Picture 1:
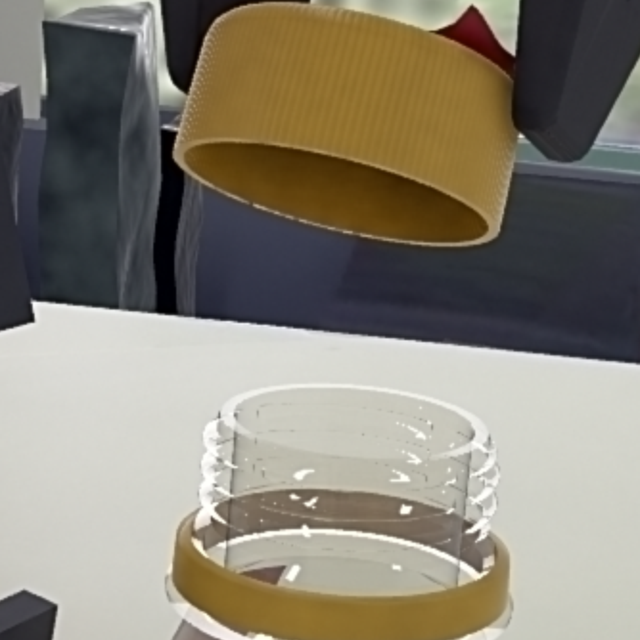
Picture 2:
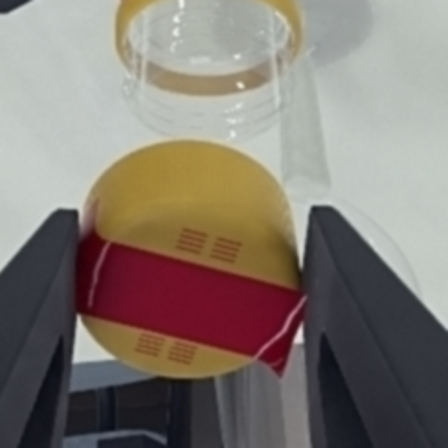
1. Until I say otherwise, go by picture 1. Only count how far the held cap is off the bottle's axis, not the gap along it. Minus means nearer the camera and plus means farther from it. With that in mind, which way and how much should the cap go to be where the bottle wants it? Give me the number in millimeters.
-1 mm
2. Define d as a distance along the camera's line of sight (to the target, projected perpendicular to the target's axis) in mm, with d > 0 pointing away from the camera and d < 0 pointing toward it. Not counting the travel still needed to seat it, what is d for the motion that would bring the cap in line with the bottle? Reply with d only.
-1
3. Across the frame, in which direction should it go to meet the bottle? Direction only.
right
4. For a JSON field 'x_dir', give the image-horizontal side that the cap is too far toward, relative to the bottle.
left
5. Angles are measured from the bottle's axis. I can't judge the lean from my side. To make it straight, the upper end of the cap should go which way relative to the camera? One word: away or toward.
toward
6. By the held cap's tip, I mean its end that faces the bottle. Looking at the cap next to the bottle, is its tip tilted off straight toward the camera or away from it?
Its tip is tilted off toward the camera.
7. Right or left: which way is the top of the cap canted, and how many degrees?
Right, 9 degrees
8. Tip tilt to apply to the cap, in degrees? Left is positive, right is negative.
-9°
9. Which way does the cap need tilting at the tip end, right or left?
Right
